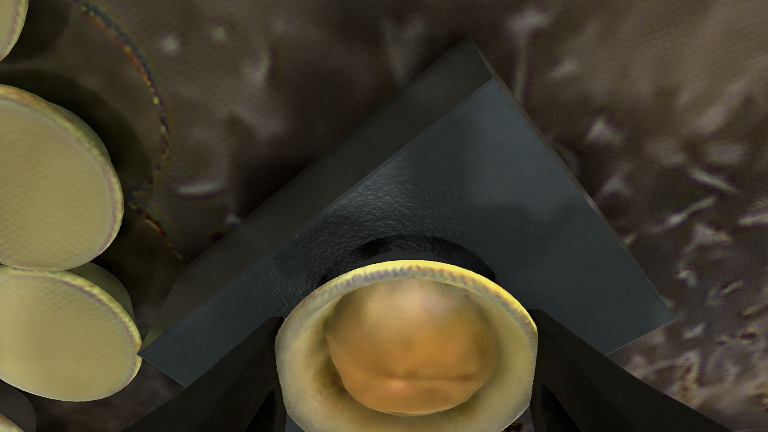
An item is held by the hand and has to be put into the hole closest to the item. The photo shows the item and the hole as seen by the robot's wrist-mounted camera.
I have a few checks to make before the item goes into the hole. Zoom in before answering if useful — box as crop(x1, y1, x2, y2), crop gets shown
crop(180, 12, 600, 432)
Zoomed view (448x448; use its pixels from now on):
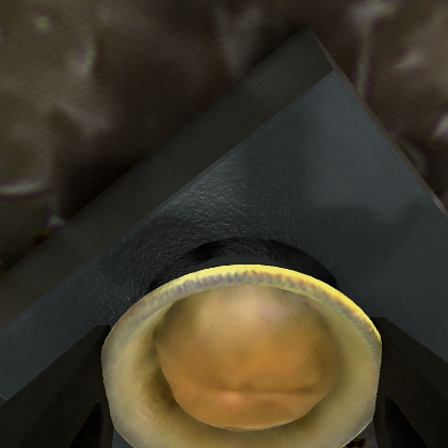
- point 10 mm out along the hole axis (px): (244, 355)
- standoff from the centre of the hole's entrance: 2.3 mm
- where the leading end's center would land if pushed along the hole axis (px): (239, 307)
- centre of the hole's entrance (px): (243, 323)
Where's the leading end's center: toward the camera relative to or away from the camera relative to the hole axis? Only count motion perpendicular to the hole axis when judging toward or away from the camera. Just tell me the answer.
toward
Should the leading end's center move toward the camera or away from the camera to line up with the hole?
away
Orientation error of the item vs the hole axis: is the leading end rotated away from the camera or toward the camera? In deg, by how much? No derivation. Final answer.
away, 1.2°
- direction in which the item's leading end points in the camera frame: [0.01, -0.50, 0.87]
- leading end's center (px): (239, 314)
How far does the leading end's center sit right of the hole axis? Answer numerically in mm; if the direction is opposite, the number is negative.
-0.7
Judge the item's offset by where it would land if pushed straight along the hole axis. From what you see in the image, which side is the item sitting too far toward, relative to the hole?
The left
